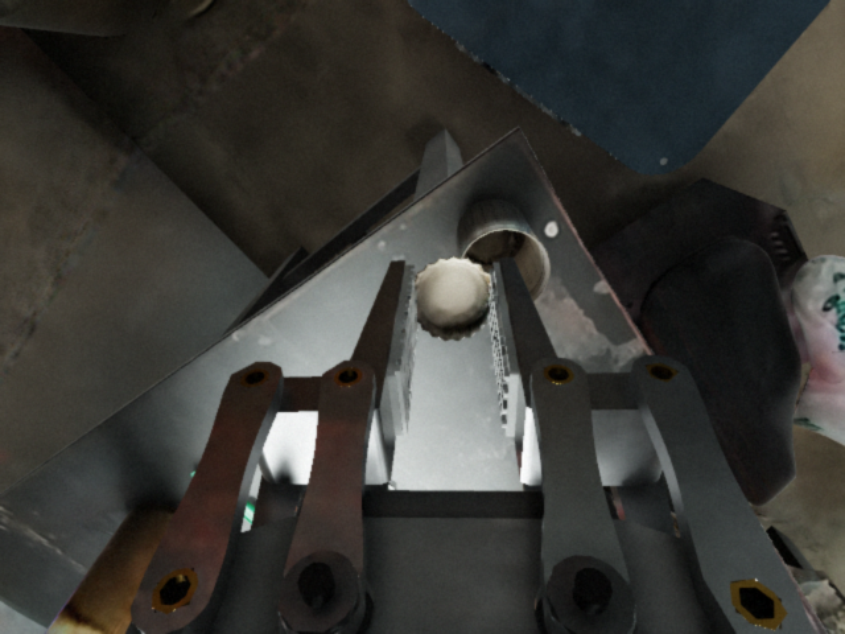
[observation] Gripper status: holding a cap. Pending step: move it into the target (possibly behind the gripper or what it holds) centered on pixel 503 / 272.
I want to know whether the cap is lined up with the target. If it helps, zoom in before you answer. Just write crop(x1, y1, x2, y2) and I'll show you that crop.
crop(340, 80, 640, 380)
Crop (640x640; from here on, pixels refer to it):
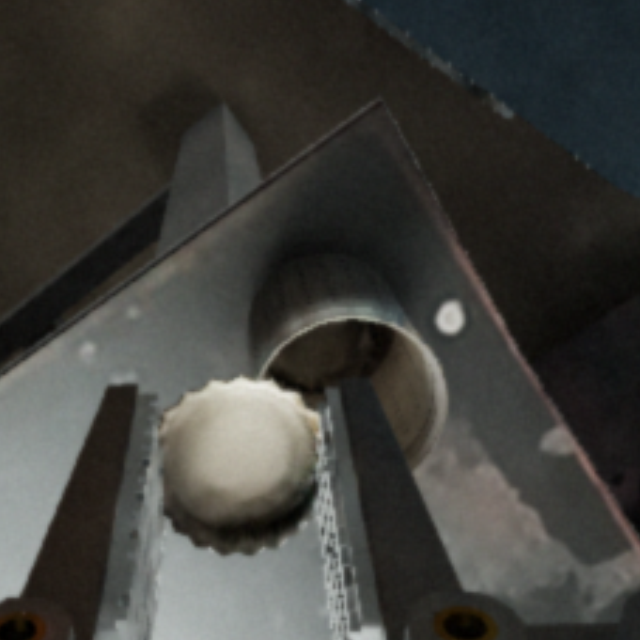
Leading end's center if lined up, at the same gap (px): (373, 495)
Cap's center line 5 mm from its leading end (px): (239, 467)
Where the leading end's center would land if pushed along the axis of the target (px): (235, 376)
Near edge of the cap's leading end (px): (223, 378)
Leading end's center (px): (239, 455)
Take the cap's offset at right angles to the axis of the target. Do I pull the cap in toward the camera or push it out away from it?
Push it out away from the camera, 11.1 mm.
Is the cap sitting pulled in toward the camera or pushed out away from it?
Pulled in toward the camera, 11.1 mm.
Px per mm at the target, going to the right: 5.3
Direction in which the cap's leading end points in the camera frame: [0.06, -0.40, 0.92]
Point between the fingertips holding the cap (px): (239, 457)
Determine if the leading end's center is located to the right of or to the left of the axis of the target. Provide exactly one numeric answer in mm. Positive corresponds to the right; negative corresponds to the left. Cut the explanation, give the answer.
-19.5
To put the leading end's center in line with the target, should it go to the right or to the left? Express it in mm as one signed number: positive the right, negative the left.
19.5
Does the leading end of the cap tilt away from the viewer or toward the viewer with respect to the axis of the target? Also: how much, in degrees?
4.1° away
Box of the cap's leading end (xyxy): [159, 377, 320, 529]
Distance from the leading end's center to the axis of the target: 22.4 mm
